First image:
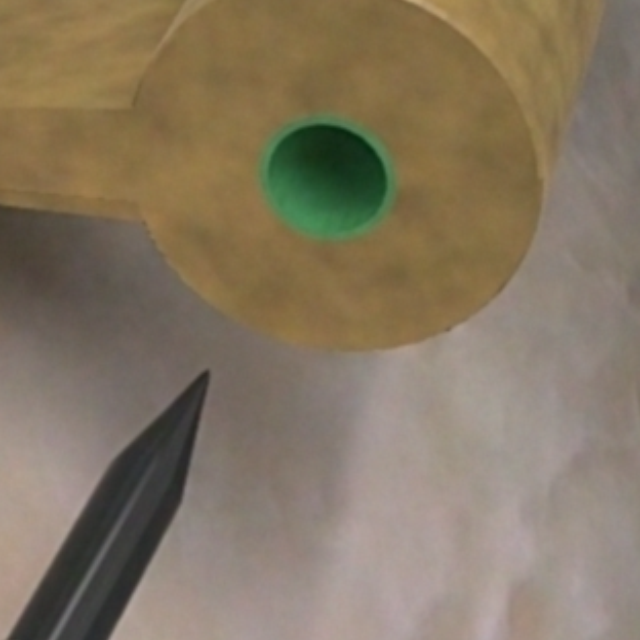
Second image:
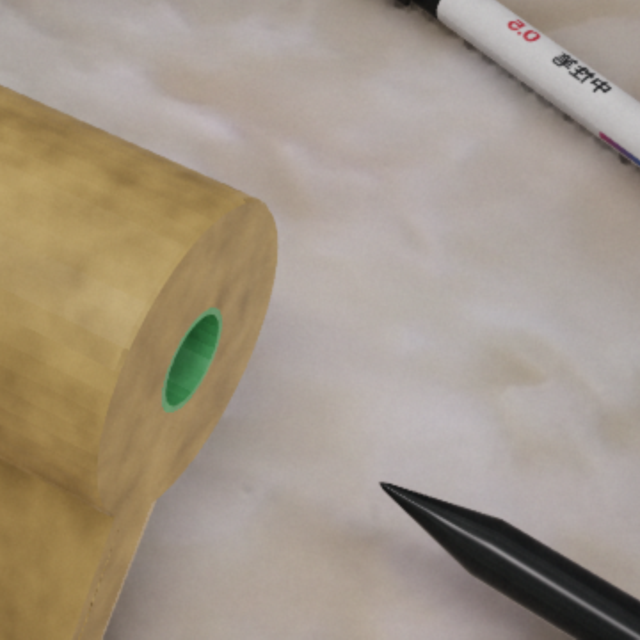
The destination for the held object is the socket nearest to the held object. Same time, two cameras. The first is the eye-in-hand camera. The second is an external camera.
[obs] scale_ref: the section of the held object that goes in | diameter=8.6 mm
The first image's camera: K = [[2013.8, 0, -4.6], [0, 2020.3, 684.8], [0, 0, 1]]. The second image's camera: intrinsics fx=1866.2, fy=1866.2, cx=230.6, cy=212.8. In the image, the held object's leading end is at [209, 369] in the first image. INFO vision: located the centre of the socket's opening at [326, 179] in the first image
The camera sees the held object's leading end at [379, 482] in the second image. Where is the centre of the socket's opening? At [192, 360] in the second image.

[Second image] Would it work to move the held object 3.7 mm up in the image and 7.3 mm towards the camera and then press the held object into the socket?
No. Swing the held object's back end 5 degrees up in the image and 15 degrees towards the camera, pivoting on its leading end. Then make that move, and guide it straight in.
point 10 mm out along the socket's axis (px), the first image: [304, 228]
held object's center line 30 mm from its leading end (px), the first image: [83, 594]
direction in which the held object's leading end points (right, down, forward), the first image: [0.45, -0.79, 0.42]
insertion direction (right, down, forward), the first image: [0.34, -0.68, 0.64]
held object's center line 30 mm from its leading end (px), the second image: [580, 604]
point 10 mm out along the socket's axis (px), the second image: [257, 391]
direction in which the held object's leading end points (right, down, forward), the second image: [-0.86, -0.51, 0.10]
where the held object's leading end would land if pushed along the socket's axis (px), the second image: [196, 393]
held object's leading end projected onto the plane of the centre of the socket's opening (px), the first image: [278, 222]
